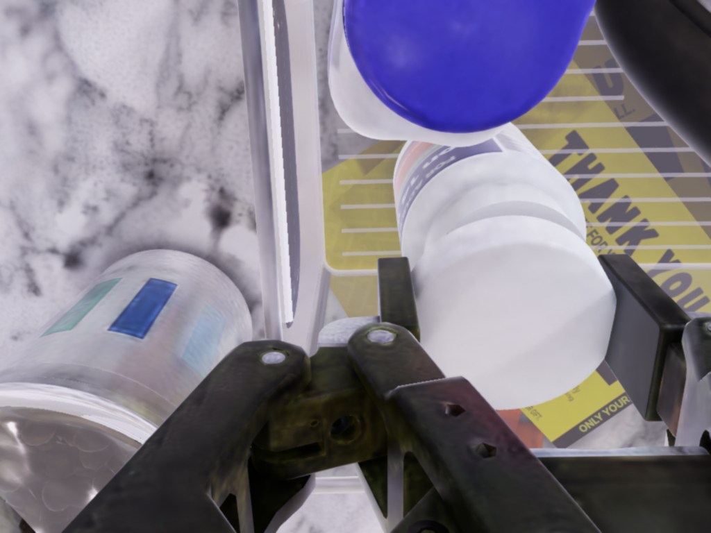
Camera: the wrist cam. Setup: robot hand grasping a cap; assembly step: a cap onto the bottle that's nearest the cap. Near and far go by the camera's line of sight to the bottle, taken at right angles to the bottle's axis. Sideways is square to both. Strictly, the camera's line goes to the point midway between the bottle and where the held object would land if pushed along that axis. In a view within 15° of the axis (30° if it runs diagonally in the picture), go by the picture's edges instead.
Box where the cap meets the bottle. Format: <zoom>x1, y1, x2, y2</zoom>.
<zoom>310, 150, 640, 480</zoom>
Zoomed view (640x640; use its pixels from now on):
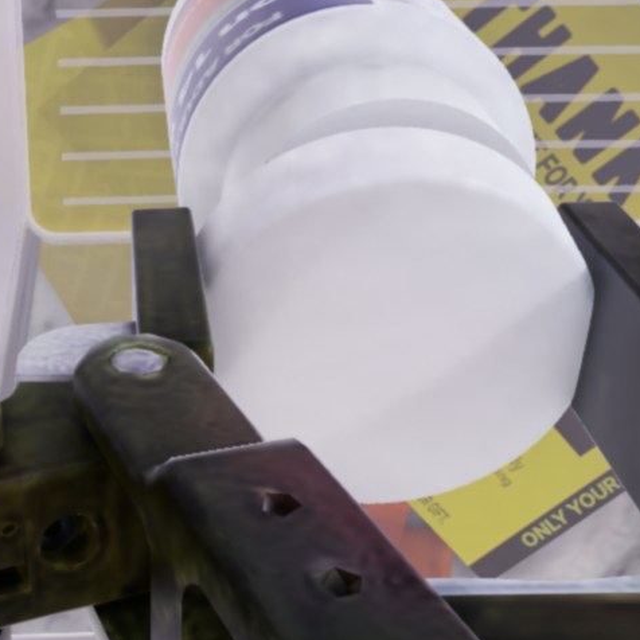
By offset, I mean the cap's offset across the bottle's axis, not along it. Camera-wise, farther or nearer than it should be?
Nearer
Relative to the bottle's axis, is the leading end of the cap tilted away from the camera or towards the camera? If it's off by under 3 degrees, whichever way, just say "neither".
Towards
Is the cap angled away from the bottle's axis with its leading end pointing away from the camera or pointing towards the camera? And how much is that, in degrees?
7 degrees towards
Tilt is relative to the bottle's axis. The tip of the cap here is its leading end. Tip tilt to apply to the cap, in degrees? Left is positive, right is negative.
+3°
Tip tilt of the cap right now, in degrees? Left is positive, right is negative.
-3°
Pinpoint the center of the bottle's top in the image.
(388, 248)
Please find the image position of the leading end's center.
(373, 299)
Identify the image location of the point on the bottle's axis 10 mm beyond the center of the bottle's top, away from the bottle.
(403, 281)
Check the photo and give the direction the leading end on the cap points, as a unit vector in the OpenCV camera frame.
[0.01, -0.53, 0.85]
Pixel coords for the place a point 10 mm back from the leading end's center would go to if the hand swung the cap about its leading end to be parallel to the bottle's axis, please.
(388, 338)
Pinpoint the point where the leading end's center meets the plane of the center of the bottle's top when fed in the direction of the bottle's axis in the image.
(351, 243)
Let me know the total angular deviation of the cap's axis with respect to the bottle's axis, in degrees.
8
